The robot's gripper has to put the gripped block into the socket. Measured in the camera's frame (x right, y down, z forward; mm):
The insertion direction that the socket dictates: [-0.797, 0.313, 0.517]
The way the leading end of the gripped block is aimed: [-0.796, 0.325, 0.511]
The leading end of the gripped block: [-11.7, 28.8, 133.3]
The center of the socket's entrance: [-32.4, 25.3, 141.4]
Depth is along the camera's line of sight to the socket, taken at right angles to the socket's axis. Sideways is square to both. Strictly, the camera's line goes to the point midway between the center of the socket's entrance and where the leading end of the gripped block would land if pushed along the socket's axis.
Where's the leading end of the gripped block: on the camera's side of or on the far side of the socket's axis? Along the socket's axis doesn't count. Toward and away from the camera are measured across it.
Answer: Far side
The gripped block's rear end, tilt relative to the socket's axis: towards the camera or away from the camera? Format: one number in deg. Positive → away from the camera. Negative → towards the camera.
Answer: 0
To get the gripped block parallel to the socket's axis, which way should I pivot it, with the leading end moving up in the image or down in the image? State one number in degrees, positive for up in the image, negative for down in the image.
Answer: 1
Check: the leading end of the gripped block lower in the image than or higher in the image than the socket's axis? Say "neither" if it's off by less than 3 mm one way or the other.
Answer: Lower
